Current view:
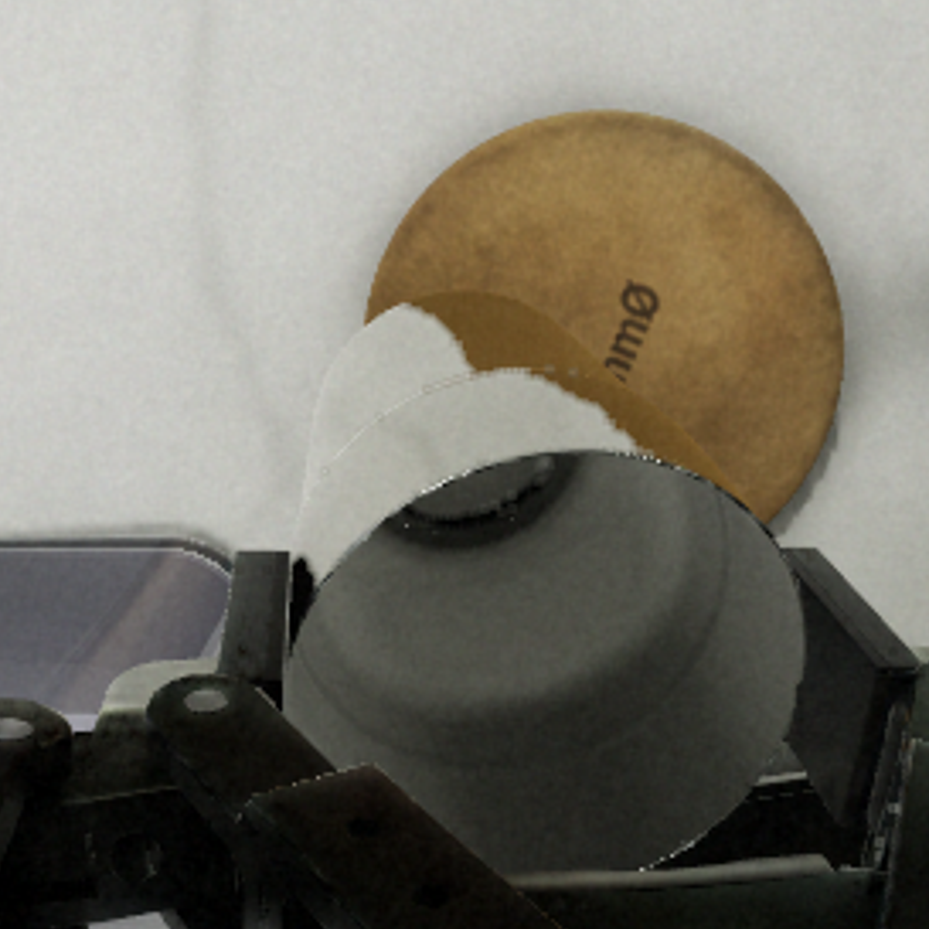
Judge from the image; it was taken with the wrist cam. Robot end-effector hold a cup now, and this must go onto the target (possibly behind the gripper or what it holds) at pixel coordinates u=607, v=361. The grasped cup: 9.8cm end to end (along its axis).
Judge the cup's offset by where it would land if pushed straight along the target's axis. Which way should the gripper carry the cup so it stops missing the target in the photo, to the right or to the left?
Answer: It should carry it to the right.
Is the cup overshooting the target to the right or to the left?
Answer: left
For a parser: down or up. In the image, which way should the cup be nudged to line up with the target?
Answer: up
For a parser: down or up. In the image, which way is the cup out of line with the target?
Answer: down
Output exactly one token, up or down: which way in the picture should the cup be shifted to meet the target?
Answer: up
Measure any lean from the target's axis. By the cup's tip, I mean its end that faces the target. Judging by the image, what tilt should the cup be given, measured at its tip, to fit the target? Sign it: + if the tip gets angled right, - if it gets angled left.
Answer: 10°
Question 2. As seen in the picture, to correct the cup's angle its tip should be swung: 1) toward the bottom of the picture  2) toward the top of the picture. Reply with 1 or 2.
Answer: 1
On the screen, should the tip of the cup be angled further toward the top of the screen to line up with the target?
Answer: No
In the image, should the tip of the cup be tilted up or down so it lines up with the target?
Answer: down
